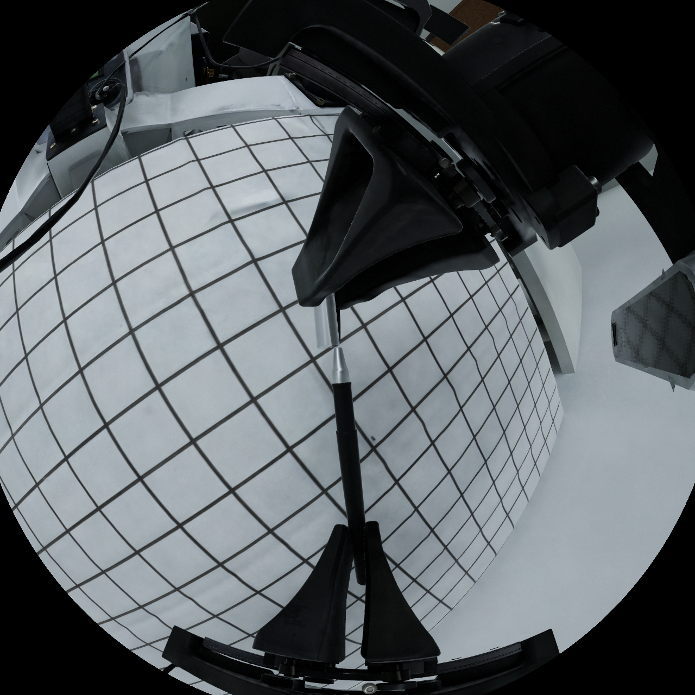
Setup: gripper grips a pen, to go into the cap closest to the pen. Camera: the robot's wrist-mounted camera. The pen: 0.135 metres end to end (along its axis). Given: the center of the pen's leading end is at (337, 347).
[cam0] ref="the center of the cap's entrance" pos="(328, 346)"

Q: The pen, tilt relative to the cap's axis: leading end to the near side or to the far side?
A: Near side
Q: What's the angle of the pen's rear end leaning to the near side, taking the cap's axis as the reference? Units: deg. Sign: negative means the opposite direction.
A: -4.4
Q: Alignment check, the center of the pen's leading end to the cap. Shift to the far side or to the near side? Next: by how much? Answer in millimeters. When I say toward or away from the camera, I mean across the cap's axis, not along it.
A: Hard to tell from this view: probably between 13.0 mm to the near side and 1.0 mm to the near side. A closer look or another angle would help.
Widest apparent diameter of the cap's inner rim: 21 px
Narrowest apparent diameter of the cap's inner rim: 3 px
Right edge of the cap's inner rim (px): (338, 345)
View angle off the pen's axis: 86.4 degrees
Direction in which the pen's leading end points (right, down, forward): [-0.10, -0.99, 0.06]
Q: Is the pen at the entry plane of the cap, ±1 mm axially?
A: Yes
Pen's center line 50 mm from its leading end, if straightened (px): (350, 460)
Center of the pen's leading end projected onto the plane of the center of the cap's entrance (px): (337, 346)
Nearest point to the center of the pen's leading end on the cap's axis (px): (328, 347)
